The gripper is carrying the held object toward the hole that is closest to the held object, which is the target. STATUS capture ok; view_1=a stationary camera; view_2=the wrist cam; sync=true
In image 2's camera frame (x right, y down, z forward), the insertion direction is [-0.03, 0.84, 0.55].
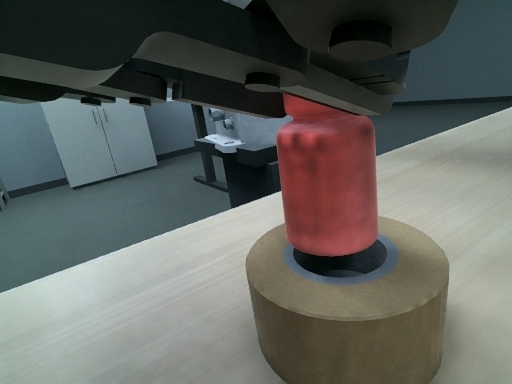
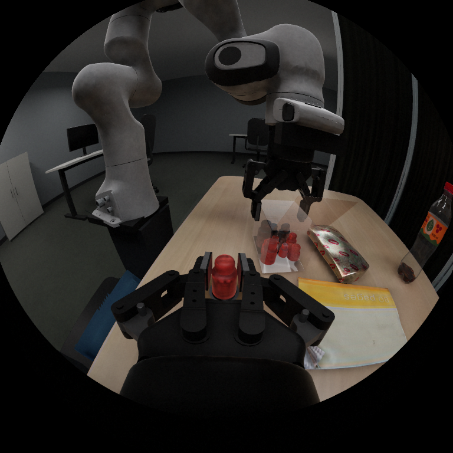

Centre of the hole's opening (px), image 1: [338, 250]
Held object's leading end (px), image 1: [330, 233]
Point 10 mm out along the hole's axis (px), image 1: [336, 223]
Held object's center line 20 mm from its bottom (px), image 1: [326, 175]
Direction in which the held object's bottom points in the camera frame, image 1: [0.14, 0.94, 0.31]
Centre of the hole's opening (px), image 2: [224, 291]
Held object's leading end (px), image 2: [224, 290]
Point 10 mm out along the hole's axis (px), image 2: [224, 286]
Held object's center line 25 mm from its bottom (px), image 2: [224, 277]
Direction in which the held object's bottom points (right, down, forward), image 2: [-0.02, 0.84, 0.54]
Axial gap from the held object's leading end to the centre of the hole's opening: 8 mm
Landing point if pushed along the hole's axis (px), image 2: [224, 293]
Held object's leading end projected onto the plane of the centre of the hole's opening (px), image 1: [332, 255]

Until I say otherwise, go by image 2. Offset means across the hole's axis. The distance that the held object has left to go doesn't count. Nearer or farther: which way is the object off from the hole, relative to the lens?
Nearer

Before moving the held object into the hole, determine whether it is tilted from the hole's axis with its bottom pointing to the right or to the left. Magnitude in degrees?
0°

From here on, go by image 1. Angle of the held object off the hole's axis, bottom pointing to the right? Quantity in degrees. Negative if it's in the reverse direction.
0
